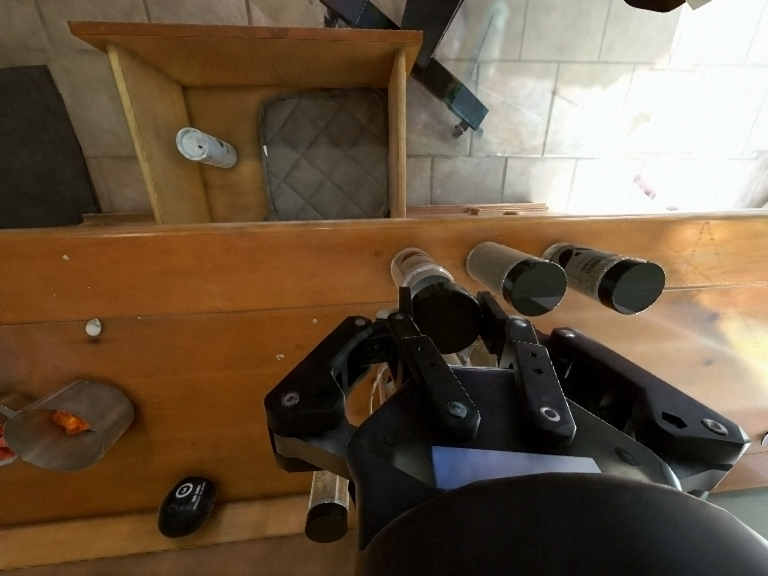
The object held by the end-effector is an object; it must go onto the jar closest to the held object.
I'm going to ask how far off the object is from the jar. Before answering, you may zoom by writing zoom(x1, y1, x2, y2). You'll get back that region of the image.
zoom(370, 240, 500, 370)
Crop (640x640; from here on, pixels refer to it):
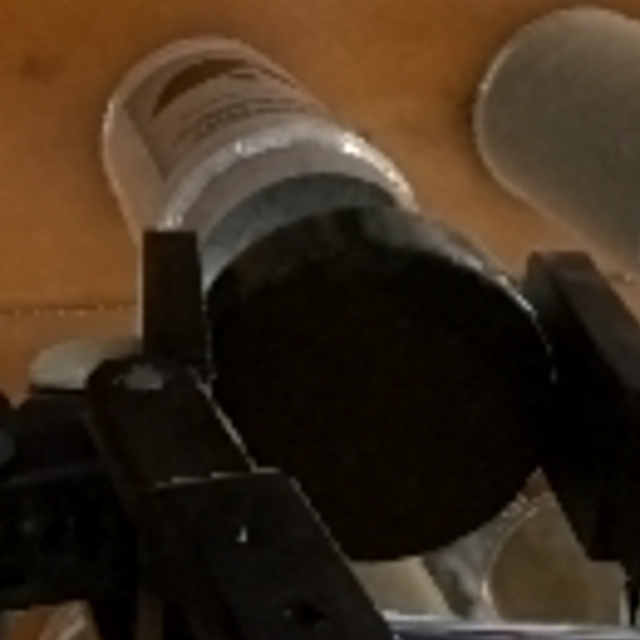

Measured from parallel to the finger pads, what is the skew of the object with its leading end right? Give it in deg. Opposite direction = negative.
0

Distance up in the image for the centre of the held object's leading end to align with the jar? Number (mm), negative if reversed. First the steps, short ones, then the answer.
Leading end at (355, 364), jar at (312, 293)
Gap along the axis ≈ 27.5 mm
Pushed straight on, it lands at (299, 284)
Its miss has a component of 9.9 px up in the image
Scale that way ≈ 6.27 px/mm
Offset = 9.9 / 6.27 = 1.6 mm
Answer: -1.6

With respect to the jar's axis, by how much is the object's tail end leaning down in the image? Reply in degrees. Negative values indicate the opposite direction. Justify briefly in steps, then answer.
Leading end at (355, 364)
10 mm back along its center line: (367, 405)
If it were straight, that would be at (380, 400)
The difference has a component of 5.1 px down in the image
At about 7.46 px/mm, that's 5.1 / 7.46 = 0.7 mm
Its tail end leans asin(0.7 / 10) = 4° that way, so its leading end points up in the image
Answer: 4

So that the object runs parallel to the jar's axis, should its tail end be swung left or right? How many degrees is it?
Right, 8°

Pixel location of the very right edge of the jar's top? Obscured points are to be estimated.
(443, 288)

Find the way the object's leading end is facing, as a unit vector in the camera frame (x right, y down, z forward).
[0.05, -0.40, 0.91]
